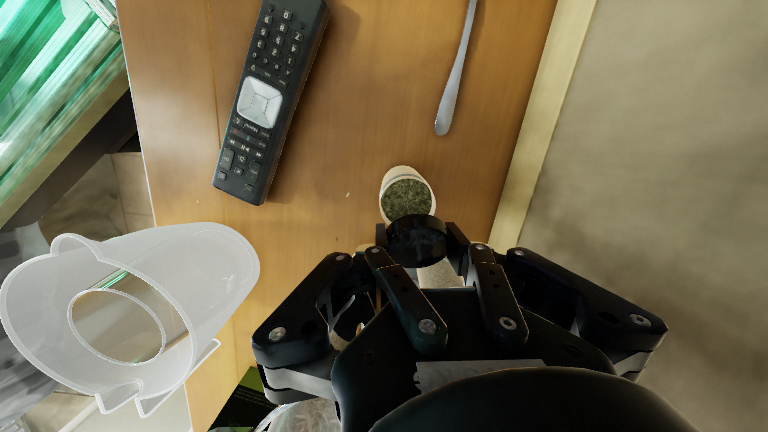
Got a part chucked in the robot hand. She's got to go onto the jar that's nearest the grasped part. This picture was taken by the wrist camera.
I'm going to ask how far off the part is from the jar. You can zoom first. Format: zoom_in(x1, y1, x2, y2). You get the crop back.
zoom_in(340, 140, 500, 300)
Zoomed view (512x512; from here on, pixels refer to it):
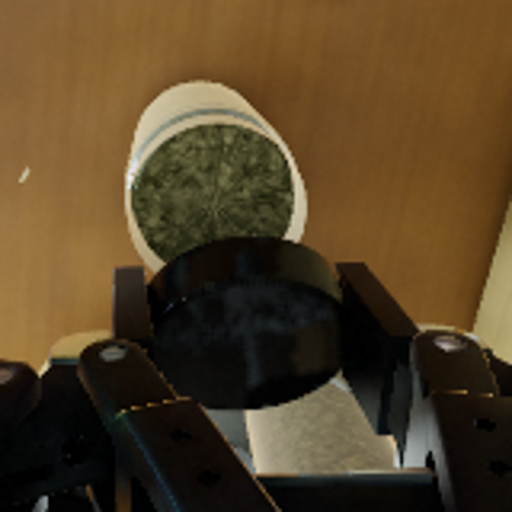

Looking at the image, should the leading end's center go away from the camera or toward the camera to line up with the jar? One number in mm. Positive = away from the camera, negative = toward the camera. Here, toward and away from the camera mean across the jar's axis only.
-21.6

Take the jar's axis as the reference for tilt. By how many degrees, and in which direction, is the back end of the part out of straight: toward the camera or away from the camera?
27°, away from the camera

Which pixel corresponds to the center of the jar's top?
(214, 203)

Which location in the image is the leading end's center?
(240, 307)

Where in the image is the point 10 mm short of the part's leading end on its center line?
(246, 343)

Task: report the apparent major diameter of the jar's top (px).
162 px

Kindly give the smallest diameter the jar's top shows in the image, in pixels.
153 px

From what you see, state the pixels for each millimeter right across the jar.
4.4

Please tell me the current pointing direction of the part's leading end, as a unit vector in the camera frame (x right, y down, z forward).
[-0.02, -0.70, 0.72]

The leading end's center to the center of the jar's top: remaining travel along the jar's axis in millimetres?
Hard to tell when looking along the axis: about 0 to 19 mm. A look from the side would settle it.

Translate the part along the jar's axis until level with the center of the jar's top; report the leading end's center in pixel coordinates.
(235, 288)

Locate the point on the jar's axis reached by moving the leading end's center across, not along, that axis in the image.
(217, 217)
